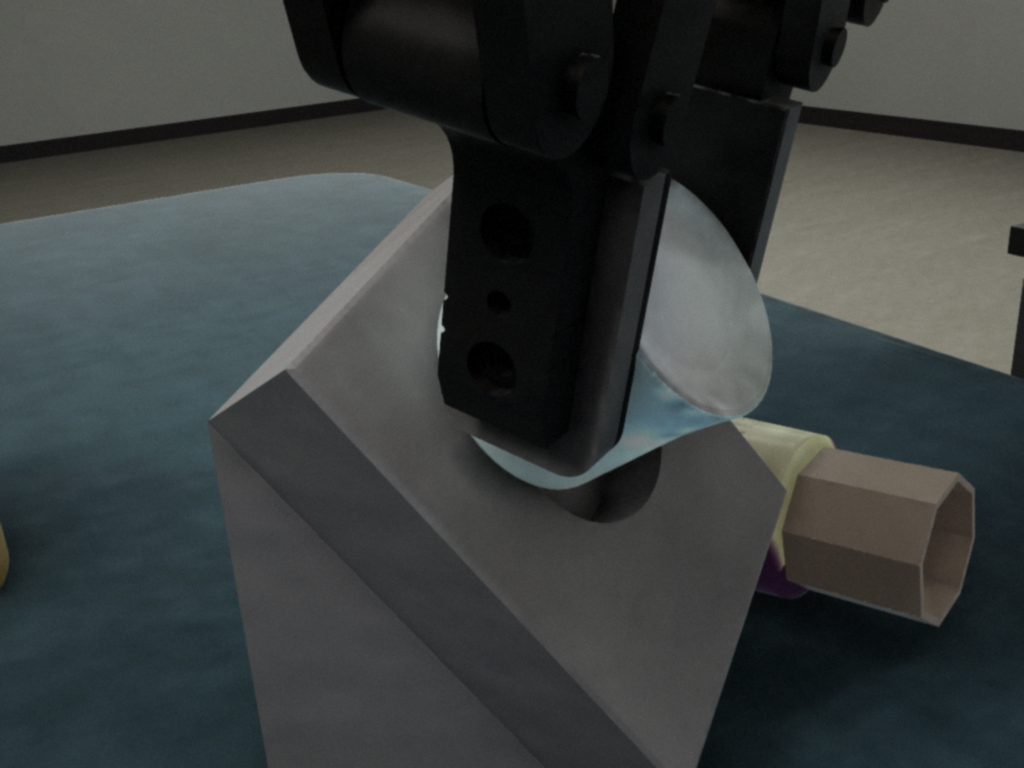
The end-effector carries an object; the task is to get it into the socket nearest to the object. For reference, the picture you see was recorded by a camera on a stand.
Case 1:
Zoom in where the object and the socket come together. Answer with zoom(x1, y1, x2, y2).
zoom(210, 60, 770, 620)
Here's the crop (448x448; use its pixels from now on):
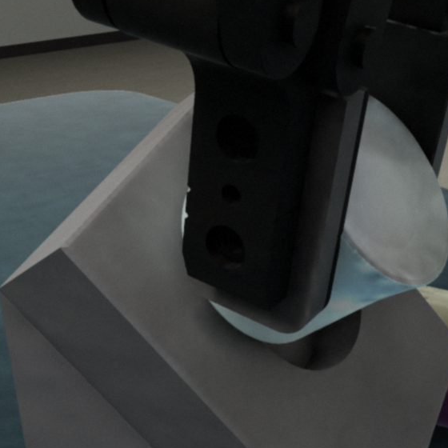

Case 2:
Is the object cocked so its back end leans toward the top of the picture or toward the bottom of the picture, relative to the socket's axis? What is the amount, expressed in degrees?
up, 0.8°

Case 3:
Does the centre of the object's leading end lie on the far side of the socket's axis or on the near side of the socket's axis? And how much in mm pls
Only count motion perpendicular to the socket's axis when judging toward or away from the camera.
near side, 8.0 mm
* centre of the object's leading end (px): (255, 252)
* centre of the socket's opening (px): (297, 276)
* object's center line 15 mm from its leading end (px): (316, 219)
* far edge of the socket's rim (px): (346, 250)
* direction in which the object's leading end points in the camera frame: [-0.67, 0.36, 0.66]
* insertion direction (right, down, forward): [-0.67, 0.34, 0.66]

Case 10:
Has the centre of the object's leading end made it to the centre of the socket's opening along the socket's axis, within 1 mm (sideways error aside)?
yes
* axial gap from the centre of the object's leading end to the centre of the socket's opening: 0.3 mm
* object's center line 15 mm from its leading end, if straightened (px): (316, 221)
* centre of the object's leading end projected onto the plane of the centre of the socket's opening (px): (254, 252)
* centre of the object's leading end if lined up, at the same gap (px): (298, 275)
